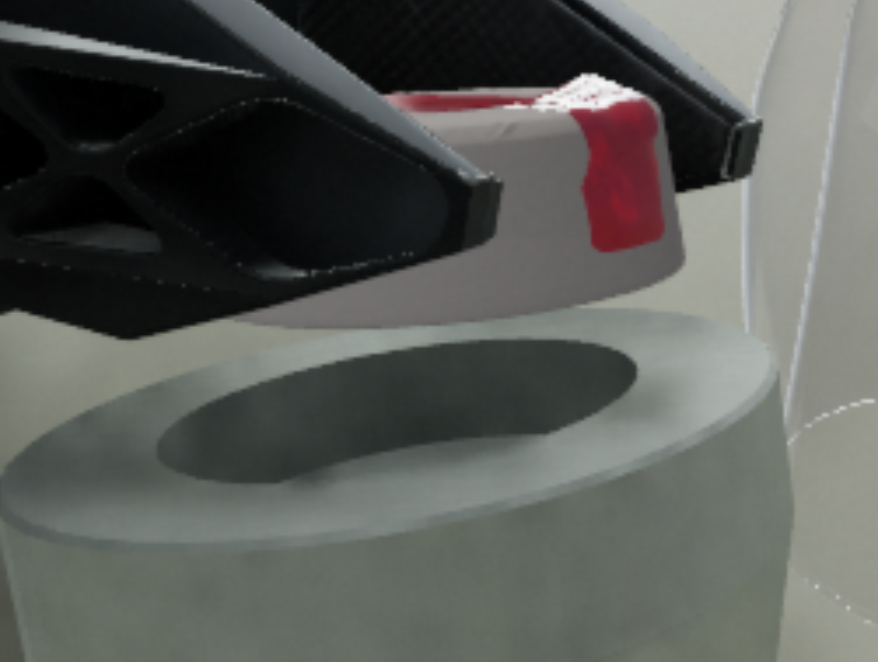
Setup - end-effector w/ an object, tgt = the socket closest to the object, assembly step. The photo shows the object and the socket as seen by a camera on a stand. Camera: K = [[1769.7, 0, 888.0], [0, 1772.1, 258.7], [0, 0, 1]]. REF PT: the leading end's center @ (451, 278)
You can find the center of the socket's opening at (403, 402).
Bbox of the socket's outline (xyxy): [156, 338, 637, 484]
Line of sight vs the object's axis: 80°
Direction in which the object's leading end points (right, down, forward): [0.04, 0.98, 0.18]
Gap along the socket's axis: 10.8 mm

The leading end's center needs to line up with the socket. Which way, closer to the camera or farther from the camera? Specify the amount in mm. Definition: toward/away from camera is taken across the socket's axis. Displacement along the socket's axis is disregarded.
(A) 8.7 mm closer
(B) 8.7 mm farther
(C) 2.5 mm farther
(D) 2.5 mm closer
C
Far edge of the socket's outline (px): (398, 349)
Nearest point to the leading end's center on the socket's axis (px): (384, 282)
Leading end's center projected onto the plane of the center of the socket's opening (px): (469, 398)
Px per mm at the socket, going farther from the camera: 2.9
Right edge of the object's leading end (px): (683, 256)
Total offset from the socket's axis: 6.1 mm
